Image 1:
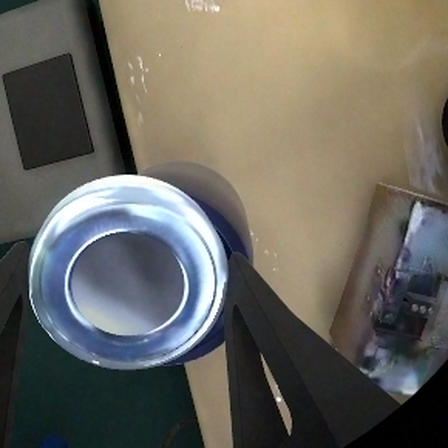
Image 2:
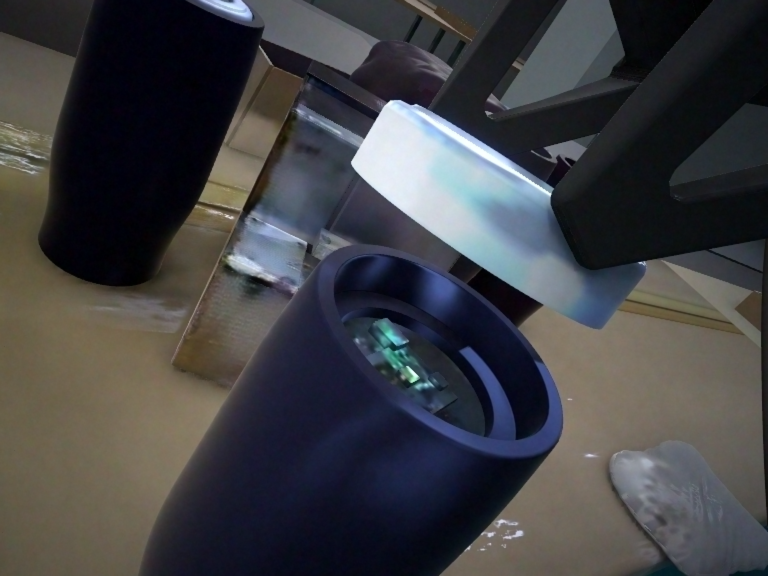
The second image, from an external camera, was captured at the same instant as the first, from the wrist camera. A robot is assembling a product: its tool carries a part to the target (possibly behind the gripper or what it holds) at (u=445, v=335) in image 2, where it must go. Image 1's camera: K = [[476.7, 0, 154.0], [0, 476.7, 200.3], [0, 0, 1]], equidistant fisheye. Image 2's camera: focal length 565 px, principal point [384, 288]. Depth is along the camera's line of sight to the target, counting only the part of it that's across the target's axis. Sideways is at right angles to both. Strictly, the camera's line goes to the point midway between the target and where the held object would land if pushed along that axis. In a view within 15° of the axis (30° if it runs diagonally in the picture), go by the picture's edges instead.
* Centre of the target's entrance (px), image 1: [157, 283]
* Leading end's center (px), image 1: [127, 268]
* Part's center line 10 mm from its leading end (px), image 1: [127, 280]
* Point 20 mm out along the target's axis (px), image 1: [149, 301]
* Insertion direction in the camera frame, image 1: [0.13, -0.15, 0.98]
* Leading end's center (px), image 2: [476, 240]
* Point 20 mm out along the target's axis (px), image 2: [492, 275]
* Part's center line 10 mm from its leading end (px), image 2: [504, 198]
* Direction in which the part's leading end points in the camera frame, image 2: [-0.53, 0.81, 0.26]
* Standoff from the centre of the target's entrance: 29 mm
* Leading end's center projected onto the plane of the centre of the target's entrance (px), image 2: [403, 337]
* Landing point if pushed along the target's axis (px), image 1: [142, 246]

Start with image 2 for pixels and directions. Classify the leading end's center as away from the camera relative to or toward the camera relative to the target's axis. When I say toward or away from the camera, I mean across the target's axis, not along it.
Toward

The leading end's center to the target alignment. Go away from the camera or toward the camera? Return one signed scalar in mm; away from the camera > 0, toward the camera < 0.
13

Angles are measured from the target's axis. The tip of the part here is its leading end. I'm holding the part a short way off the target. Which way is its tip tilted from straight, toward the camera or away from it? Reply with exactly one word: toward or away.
toward

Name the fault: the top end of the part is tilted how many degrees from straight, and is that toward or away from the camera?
12 degrees away from the camera

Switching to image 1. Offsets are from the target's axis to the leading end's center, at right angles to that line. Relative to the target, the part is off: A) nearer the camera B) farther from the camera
A

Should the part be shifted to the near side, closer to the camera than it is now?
No
